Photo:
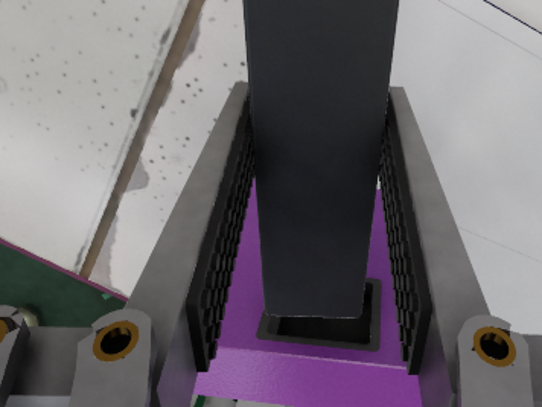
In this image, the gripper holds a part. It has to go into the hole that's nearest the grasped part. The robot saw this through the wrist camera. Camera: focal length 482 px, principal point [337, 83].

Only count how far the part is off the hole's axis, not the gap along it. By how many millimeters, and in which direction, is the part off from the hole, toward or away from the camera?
7.0 mm toward the camera
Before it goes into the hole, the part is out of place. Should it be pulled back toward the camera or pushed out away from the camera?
Pushed out
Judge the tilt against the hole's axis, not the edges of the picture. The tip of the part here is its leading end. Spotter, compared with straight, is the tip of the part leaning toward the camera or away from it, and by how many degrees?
Away from the camera, 10°
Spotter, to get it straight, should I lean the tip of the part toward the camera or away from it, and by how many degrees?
Toward the camera, 10°
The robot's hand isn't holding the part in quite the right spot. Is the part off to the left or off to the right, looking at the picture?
It's off to the left.
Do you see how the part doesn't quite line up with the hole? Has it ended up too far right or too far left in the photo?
It's ended up too far left.
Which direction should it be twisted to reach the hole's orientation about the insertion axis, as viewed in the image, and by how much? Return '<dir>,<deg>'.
clockwise,6
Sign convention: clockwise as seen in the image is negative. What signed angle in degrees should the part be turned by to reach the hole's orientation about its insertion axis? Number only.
-6
